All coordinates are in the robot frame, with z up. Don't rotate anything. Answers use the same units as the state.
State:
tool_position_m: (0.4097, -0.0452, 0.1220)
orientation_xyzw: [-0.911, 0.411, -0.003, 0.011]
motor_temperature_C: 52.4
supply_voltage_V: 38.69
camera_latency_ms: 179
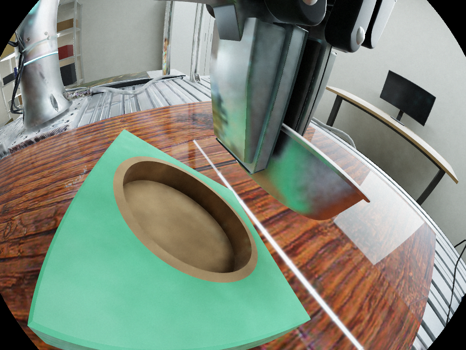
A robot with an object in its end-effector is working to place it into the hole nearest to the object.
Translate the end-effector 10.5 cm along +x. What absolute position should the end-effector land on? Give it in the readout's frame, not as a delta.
(0.5147, -0.0452, 0.1220)
